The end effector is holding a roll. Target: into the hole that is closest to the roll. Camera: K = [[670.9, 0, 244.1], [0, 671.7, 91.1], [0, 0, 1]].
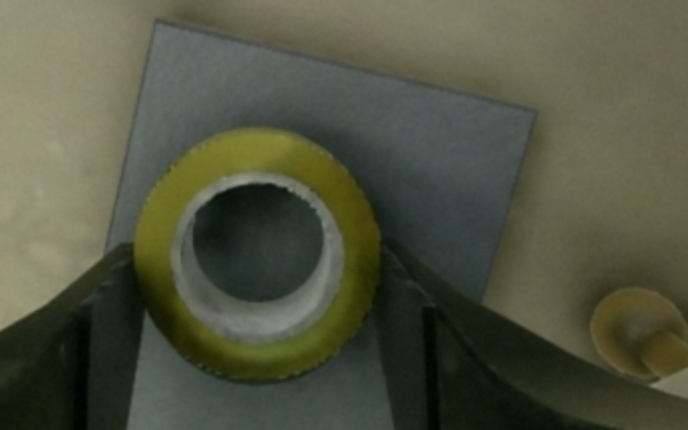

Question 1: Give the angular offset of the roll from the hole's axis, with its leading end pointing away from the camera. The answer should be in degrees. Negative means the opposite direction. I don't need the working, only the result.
6
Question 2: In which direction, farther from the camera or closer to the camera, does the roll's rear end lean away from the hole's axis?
closer
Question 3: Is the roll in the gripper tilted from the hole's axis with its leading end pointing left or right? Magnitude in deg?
1° right
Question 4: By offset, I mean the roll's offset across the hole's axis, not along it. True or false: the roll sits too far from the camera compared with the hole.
False
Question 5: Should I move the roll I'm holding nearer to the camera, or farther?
I should move it farther.
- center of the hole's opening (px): [257, 280]
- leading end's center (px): [257, 237]
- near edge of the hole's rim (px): [252, 170]
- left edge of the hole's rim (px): [145, 285]
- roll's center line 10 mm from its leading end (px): [257, 248]
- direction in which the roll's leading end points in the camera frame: [0.03, -0.02, 1.00]
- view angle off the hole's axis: 23°
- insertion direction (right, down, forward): [0.00, -0.13, 0.99]
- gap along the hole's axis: 9.3 mm
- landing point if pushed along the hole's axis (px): [257, 223]
